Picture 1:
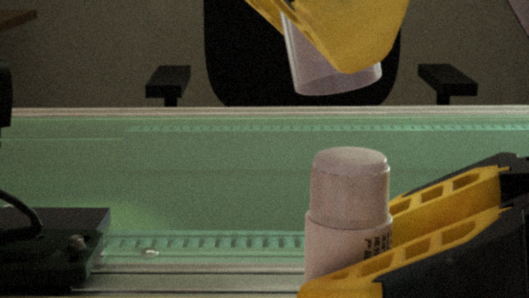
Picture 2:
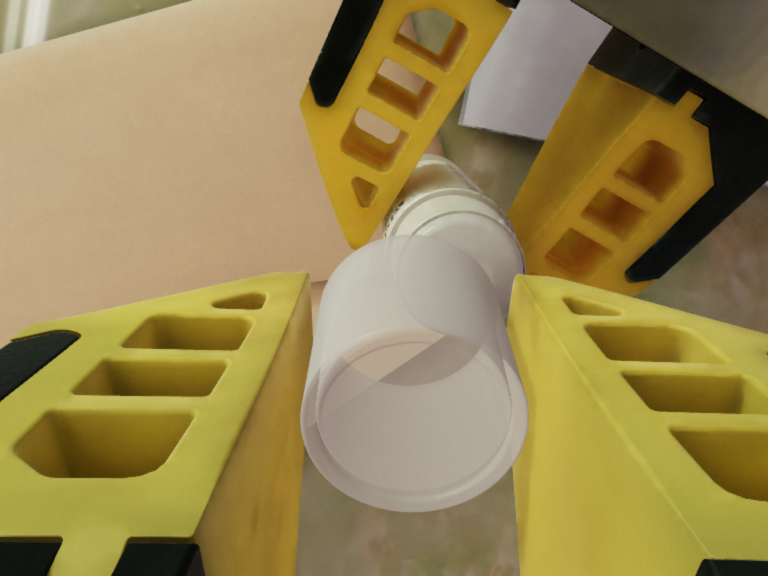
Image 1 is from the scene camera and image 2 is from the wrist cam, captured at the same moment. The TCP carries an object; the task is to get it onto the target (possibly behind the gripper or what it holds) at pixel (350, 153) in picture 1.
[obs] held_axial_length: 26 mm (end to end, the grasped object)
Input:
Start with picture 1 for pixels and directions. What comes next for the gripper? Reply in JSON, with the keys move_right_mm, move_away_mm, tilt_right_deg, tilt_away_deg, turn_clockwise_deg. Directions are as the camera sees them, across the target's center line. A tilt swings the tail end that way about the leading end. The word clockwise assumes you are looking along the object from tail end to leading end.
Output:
{"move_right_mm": 3.8, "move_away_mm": -8.6, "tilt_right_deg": 11, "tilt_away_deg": 4, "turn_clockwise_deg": 0}
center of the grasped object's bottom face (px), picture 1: [338, 82]
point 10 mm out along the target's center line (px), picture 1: [350, 118]
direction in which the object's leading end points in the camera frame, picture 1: [0.19, 0.94, 0.28]
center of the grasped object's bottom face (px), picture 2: [408, 316]
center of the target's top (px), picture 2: [461, 279]
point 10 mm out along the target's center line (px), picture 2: [468, 295]
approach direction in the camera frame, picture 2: [0.00, -0.26, 0.97]
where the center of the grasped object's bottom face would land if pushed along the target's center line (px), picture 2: [405, 283]
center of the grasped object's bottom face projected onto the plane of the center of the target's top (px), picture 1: [337, 145]
